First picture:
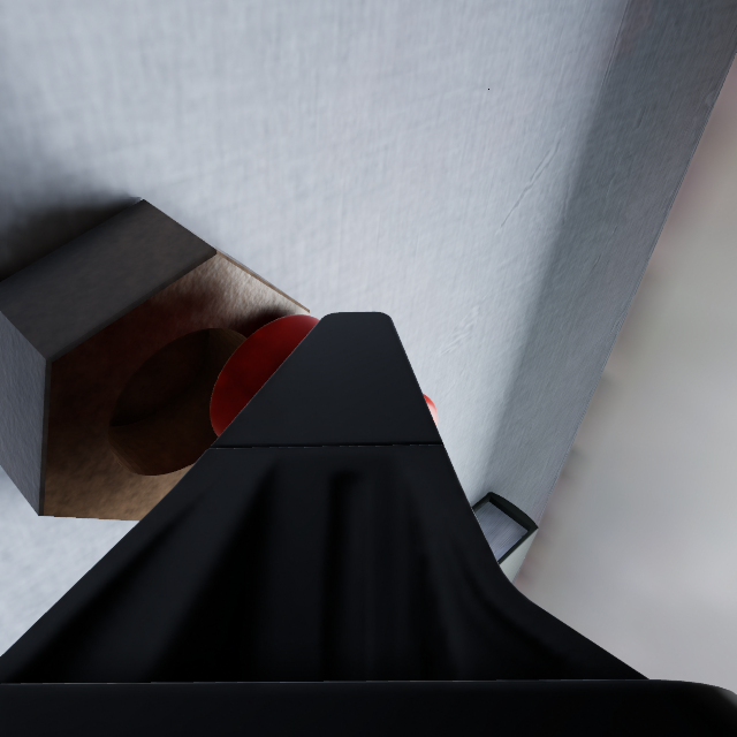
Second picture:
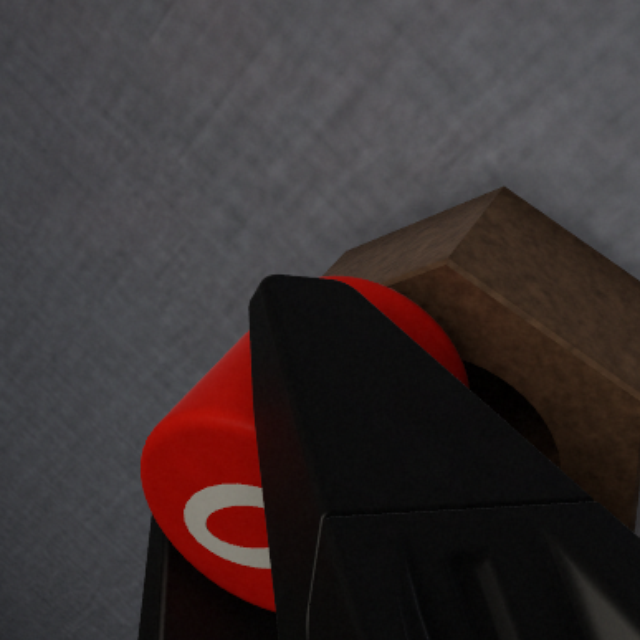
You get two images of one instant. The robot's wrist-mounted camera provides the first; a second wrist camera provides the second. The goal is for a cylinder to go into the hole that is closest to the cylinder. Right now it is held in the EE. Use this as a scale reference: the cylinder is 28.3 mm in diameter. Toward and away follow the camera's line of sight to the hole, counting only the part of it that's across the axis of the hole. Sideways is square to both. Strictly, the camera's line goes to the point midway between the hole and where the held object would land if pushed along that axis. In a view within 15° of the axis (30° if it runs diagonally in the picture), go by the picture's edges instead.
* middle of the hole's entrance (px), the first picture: [190, 404]
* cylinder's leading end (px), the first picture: [271, 379]
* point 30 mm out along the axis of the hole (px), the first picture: [306, 511]
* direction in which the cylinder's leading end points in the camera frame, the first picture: [-0.71, -0.51, 0.49]
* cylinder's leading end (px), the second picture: [368, 368]
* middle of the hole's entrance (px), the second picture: [451, 447]
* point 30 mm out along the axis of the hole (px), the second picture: [350, 618]
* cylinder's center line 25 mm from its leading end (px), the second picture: [269, 499]
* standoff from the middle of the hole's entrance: 2 mm
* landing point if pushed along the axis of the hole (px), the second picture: [376, 358]
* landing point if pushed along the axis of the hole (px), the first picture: [262, 372]

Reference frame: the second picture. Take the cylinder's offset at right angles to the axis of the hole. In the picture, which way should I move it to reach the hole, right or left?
right

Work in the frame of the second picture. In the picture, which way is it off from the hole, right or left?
left

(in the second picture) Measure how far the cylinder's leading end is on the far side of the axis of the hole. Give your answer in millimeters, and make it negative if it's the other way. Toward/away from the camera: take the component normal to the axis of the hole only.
-6

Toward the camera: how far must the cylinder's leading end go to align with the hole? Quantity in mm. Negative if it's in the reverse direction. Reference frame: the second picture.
-6

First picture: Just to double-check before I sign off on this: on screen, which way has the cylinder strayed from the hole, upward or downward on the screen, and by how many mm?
Upward, 13 mm

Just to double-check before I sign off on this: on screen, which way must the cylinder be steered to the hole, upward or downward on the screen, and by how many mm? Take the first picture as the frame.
Downward, 13 mm
